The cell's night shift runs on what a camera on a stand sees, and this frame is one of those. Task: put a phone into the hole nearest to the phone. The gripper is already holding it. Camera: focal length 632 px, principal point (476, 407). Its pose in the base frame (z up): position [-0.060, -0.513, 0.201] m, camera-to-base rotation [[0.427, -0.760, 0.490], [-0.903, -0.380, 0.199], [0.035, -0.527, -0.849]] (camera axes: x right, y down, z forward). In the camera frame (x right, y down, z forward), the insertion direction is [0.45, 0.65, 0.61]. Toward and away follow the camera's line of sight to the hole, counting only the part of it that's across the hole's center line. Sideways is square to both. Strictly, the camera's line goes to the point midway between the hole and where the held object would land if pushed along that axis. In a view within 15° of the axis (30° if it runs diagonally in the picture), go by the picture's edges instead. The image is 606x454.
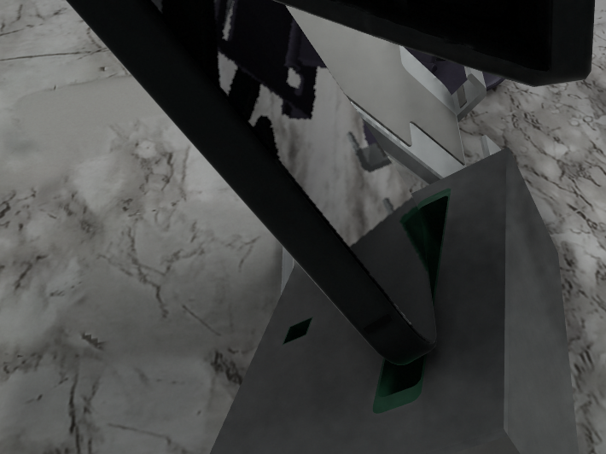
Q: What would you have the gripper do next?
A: Swing the phone's tail end 3° to the right, pivoting on its leading end. Twist it 10° clockwise, as seen from its tail end. Move the phone 1 mm to the right and 2 mm further from the camera. Then guide it straight in.
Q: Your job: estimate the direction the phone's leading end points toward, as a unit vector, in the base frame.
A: [0.04, -0.57, -0.82]
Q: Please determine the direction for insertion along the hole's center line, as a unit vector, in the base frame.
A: [0.00, -0.53, -0.85]
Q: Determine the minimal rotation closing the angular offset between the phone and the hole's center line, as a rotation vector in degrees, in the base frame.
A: [2, 2, -1]
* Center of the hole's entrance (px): (418, 279)
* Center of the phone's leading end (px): (416, 281)
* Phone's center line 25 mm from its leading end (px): (343, 185)
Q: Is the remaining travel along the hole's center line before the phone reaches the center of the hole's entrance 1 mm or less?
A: Yes
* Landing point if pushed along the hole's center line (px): (418, 283)
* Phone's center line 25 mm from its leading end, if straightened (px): (350, 181)
